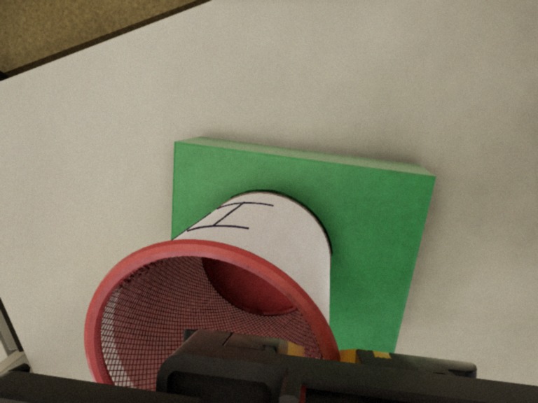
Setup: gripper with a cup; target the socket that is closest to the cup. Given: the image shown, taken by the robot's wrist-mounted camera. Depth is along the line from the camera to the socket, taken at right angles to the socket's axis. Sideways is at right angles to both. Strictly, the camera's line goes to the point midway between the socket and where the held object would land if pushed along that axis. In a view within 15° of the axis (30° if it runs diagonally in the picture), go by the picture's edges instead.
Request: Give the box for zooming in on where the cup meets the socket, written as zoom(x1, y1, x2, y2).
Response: zoom(80, 110, 360, 390)
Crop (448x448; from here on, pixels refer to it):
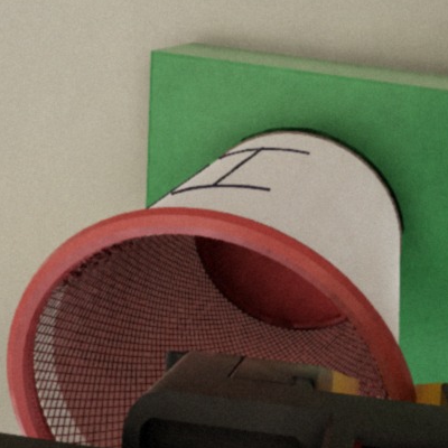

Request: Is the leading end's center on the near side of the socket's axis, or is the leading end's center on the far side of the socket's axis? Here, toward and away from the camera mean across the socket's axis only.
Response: near side

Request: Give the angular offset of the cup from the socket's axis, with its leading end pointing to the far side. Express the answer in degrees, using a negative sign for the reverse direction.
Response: 0

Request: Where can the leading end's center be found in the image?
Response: (294, 233)

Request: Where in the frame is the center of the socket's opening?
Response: (295, 231)

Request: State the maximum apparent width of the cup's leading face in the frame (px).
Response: 213 px

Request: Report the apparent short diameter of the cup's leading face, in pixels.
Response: 192 px

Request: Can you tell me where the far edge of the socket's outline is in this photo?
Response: (252, 313)

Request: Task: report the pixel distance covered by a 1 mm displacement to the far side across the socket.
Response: 2.3

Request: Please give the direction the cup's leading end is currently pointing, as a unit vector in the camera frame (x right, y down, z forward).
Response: [0.20, -0.25, 0.95]

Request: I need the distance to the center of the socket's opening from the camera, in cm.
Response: 22.7 cm

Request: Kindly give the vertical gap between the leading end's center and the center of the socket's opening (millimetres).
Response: 11 mm

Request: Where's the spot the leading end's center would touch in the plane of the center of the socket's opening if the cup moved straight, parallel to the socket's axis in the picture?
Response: (299, 223)

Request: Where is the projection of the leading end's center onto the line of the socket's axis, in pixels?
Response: (289, 242)
